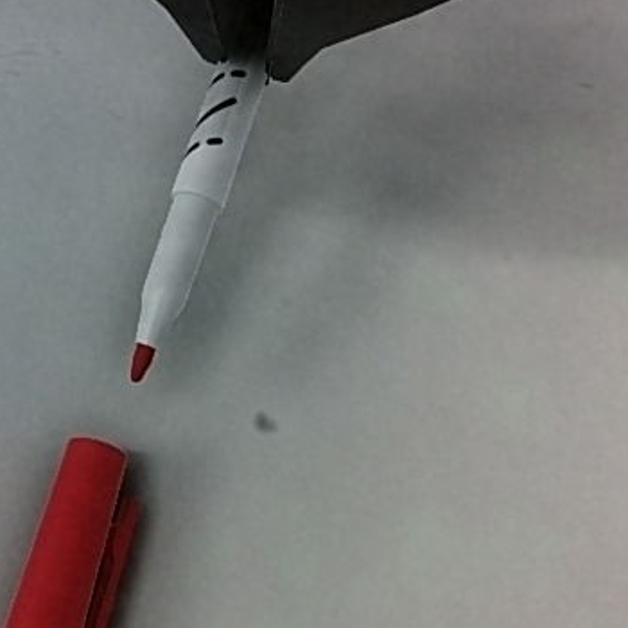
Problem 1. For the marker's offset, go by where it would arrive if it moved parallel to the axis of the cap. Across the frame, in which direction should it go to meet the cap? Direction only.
left

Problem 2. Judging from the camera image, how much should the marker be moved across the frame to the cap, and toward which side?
2.8 mm toward the left

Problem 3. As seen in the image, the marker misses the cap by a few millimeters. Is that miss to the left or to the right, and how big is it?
To the right, 2.8 mm

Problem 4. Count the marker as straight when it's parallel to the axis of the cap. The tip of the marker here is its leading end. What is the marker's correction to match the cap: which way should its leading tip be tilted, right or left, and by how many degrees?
Right, 3 degrees

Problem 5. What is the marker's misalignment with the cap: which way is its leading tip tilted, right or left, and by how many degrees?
Left, 3 degrees

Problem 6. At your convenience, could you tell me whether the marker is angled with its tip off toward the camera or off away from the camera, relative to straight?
Away

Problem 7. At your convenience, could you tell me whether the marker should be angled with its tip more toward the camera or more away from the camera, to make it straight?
Toward

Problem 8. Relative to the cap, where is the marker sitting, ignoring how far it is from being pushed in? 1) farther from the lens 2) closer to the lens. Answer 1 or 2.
2

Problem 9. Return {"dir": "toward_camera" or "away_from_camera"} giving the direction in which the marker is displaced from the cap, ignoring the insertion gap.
{"dir": "toward_camera"}

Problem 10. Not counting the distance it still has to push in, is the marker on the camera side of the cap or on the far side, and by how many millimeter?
On the camera side, 8.0 mm.
